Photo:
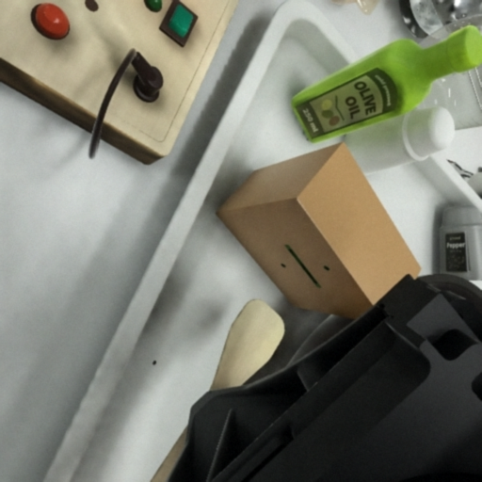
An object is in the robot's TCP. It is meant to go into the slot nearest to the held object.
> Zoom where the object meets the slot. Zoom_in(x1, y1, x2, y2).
zoom_in(160, 200, 390, 430)
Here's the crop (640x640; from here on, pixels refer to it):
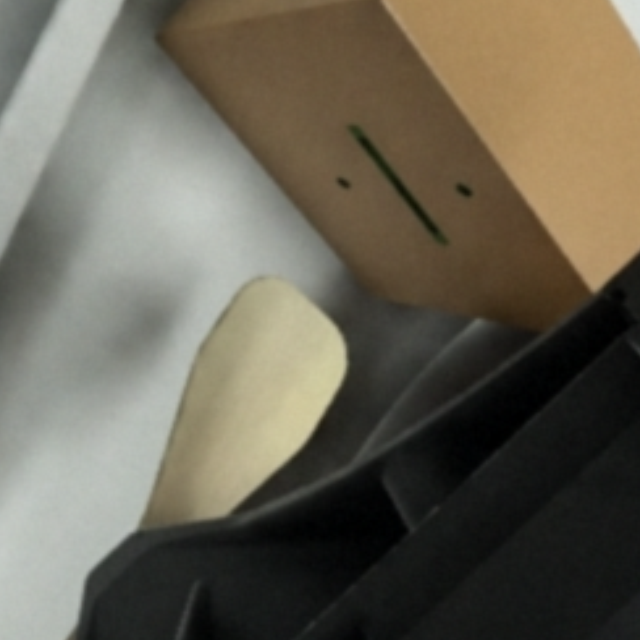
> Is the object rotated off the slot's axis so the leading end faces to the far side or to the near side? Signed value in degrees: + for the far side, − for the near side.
6
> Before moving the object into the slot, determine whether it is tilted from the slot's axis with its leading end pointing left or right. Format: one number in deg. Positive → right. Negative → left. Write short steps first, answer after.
Leading end at (311, 303)
30 mm back along its center line: (230, 430)
If it were straight, that would be at (220, 427)
The difference has a component of 10.4 px right
At about 5.48 px/mm, that's 10.4 / 5.48 = 1.9 mm
Its rear end leans asin(1.9 / 30) = 4° that way, so its leading end points left
Final answer: -4
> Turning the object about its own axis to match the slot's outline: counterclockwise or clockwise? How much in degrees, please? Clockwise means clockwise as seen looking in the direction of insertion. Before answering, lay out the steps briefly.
Across its leading end, its midline runs from (276, 270) to (345, 335)
Matched to the slot, that would run from (282, 270) to (339, 335)
So it's rolled about 11° counterclockwise
Final answer: Clockwise, 11°
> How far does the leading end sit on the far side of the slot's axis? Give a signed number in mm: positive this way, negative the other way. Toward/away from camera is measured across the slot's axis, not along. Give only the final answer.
2.6
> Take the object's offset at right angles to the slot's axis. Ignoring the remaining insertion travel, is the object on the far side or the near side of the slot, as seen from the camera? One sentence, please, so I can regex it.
It is on the far side.
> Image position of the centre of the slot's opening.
(399, 186)
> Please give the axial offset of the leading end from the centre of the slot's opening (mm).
31.1 mm
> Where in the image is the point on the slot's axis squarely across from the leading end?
(314, 301)
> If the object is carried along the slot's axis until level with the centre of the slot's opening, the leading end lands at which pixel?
(395, 190)
